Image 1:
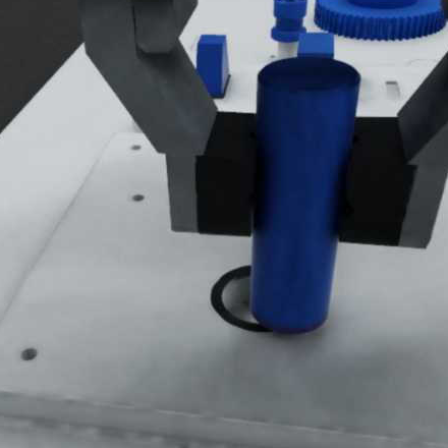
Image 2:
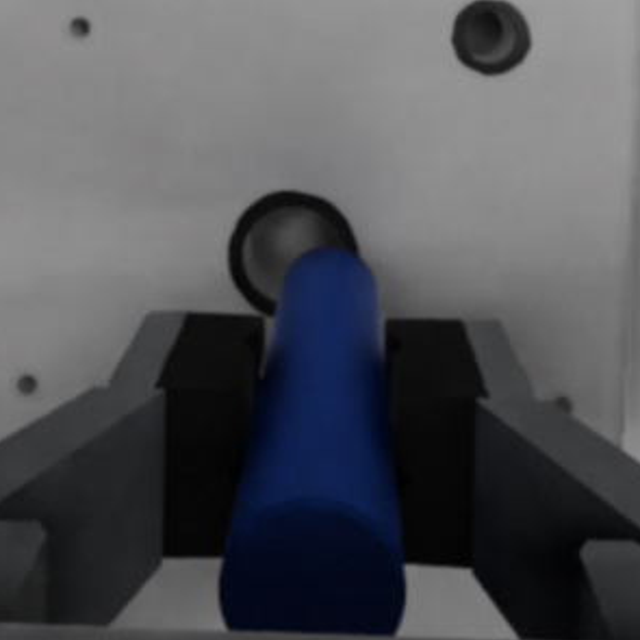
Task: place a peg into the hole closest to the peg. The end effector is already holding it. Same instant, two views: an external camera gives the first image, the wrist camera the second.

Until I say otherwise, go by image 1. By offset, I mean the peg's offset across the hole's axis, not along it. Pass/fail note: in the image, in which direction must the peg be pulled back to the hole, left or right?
Left
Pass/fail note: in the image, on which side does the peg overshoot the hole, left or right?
Right
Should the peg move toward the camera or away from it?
away
